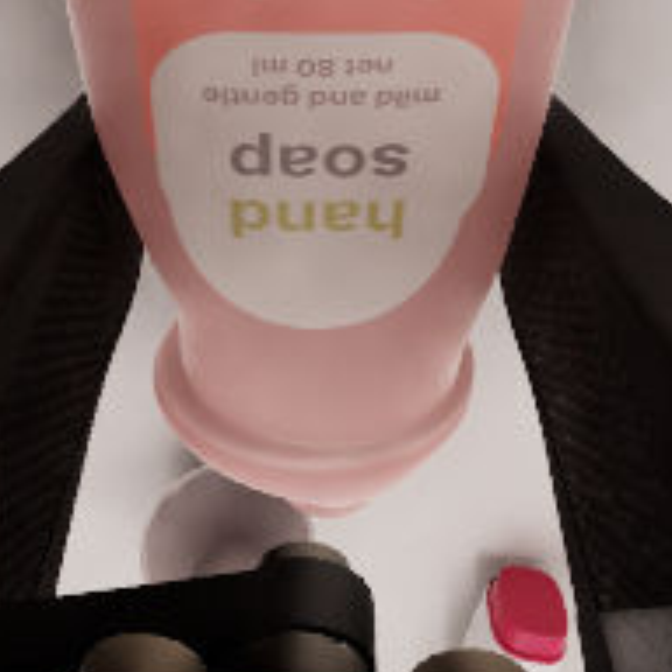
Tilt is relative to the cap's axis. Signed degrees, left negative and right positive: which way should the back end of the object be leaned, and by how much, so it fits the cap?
-4°
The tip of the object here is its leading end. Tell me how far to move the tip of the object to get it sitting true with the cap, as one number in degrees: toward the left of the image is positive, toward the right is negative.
-4°
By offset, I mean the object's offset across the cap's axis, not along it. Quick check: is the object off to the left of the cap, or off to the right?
It's off to the right.
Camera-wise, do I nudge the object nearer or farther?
nearer
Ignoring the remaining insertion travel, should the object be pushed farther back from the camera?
No.
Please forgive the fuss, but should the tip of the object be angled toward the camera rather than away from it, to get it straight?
Yes
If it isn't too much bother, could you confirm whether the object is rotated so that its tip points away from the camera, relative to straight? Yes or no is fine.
Yes
